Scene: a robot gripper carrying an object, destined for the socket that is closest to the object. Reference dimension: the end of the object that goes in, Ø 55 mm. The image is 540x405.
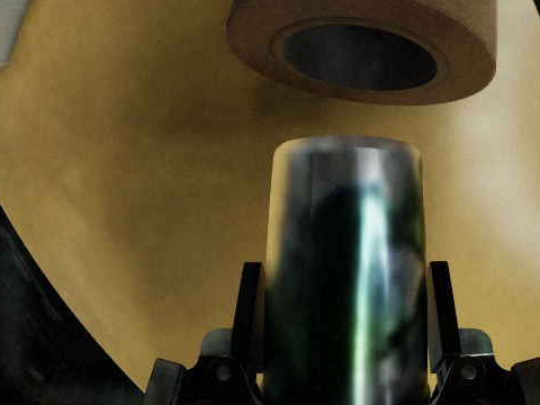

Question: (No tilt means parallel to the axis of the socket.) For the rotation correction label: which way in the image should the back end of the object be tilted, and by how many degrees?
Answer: Left, 8°
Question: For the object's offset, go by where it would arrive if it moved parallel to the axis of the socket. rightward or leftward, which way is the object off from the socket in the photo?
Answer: rightward
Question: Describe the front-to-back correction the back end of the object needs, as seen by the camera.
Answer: Leaning toward the camera
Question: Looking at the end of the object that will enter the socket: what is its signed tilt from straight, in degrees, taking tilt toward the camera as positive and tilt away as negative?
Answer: 3°
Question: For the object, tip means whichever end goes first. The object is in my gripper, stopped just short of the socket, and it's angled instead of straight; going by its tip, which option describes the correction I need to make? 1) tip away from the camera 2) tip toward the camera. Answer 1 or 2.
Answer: 1
